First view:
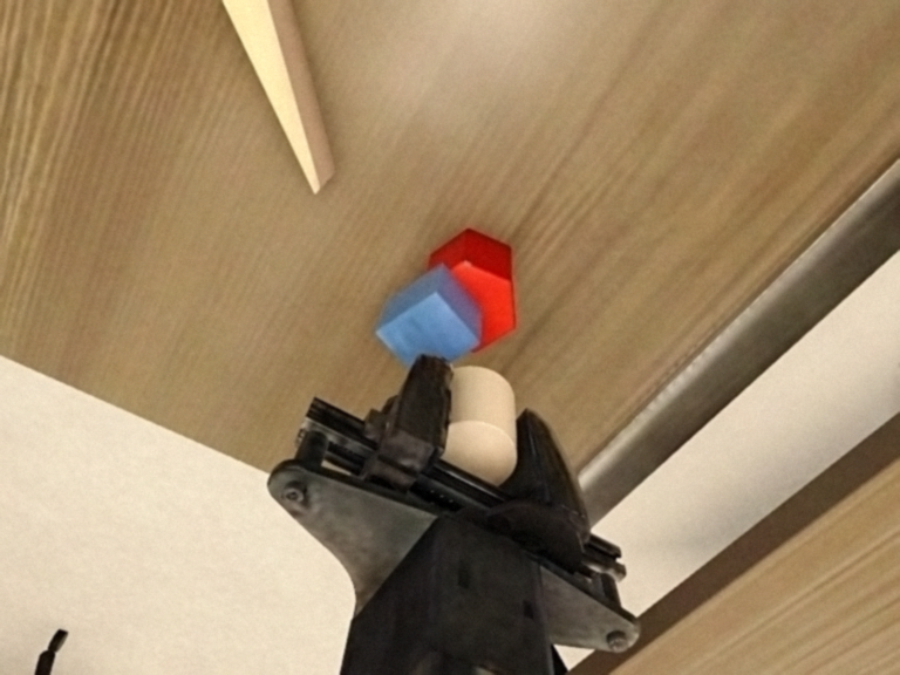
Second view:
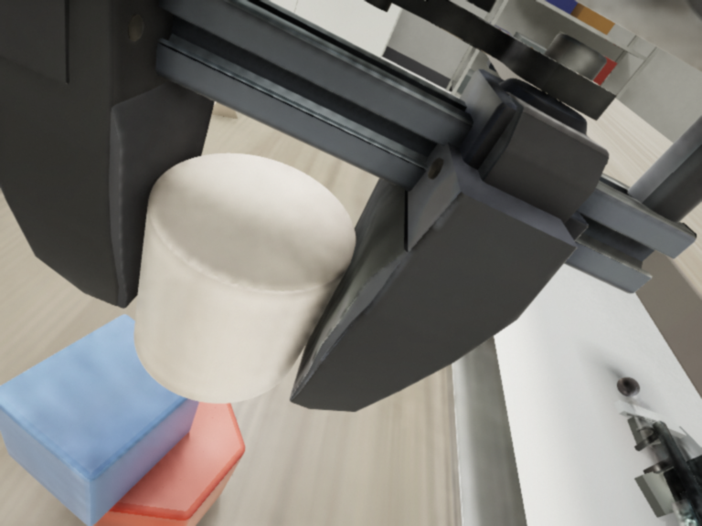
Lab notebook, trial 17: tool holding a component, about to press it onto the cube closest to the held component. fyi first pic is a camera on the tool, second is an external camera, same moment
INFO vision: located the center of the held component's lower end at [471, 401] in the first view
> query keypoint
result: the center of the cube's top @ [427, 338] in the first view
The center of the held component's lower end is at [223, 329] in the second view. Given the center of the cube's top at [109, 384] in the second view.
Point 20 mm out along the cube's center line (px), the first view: [421, 366]
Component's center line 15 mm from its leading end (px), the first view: [469, 429]
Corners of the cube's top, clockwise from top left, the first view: [373, 332], [436, 290], [481, 344], [419, 383]
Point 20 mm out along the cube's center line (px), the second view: [111, 330]
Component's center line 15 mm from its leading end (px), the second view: [240, 277]
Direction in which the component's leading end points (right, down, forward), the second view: [-0.39, 0.68, 0.62]
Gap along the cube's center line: 28.5 mm
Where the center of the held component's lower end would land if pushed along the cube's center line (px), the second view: [200, 402]
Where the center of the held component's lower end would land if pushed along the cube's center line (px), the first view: [474, 357]
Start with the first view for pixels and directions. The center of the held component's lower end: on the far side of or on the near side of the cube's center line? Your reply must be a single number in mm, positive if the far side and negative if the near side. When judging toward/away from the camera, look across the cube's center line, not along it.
5.6
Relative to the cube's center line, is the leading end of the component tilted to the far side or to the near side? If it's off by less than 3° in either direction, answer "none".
none
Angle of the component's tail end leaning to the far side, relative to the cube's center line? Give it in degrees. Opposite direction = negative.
1
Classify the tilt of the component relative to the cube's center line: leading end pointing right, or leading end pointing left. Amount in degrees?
0°
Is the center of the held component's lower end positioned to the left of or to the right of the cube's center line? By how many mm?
18.7 mm right
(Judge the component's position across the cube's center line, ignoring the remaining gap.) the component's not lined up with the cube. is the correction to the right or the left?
to the left
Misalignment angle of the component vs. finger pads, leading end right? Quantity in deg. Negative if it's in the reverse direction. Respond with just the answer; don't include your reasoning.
0
